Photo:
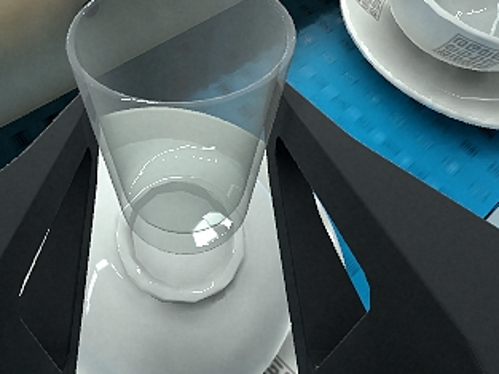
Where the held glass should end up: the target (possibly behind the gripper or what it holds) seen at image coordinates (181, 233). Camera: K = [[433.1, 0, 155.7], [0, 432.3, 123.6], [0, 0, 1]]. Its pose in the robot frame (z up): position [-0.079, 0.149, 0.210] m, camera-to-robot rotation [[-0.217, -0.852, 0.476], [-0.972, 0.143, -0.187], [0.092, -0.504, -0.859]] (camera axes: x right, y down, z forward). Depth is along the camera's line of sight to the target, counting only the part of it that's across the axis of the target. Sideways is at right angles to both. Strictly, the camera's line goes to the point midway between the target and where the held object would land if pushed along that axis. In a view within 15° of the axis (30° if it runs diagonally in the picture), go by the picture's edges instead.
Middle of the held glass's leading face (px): (184, 199)
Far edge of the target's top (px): (205, 178)
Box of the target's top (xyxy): [116, 173, 245, 302]
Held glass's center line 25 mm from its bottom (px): (182, 150)
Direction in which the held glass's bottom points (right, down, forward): [0.06, 0.68, 0.73]
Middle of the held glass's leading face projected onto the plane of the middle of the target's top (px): (177, 215)
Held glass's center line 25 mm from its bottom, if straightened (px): (197, 167)
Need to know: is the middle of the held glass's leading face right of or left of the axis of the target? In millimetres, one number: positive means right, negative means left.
-3.7
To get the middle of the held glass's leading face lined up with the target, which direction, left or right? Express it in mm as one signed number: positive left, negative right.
-3.7
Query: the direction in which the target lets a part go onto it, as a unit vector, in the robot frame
[0.00, 0.00, -1.00]
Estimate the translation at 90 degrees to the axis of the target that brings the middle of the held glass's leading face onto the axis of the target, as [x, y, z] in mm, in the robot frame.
[-6.5, 0.3, 0.0]
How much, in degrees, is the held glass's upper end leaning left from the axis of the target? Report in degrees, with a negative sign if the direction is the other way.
13
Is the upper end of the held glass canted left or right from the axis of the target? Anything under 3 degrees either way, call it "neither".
Left
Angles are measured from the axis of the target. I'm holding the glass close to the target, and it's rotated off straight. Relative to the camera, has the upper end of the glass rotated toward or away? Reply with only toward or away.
away
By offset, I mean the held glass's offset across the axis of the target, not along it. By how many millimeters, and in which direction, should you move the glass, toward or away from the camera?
5.3 mm toward the camera
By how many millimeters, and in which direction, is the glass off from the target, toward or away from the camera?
5.3 mm away from the camera
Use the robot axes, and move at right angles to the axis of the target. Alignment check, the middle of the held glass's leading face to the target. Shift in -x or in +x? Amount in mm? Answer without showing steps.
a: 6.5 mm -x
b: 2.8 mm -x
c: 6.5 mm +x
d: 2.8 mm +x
a
